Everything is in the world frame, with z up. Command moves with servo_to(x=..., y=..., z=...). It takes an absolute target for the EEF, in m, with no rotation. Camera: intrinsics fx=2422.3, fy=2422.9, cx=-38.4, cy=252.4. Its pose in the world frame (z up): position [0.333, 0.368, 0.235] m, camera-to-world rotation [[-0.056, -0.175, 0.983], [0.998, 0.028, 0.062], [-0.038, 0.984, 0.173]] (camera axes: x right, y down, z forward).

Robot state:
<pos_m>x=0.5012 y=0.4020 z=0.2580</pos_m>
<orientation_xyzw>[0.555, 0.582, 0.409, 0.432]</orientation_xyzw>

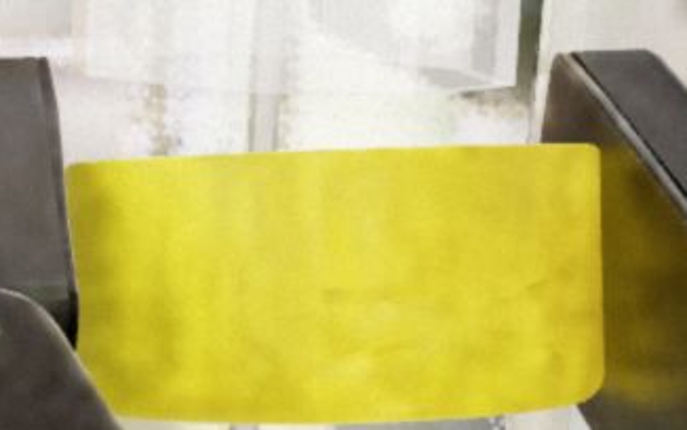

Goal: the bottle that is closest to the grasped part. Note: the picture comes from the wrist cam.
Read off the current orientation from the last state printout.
[0.555, 0.582, 0.409, 0.432]
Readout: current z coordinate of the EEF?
0.2580
